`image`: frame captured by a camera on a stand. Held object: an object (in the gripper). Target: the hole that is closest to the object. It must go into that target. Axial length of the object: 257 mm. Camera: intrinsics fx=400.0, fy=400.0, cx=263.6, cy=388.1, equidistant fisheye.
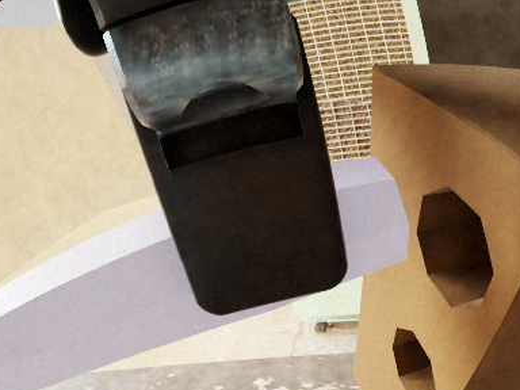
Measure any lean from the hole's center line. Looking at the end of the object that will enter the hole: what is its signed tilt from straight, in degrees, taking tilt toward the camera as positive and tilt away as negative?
6.1°
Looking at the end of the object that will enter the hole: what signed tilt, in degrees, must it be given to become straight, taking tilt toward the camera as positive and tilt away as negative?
-6.1°
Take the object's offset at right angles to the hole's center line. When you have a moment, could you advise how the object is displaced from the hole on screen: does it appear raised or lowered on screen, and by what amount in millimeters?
Raised, 9.6 mm
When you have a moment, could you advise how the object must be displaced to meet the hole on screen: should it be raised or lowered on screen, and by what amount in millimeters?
Lowered, 9.6 mm
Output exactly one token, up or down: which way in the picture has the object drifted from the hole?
up
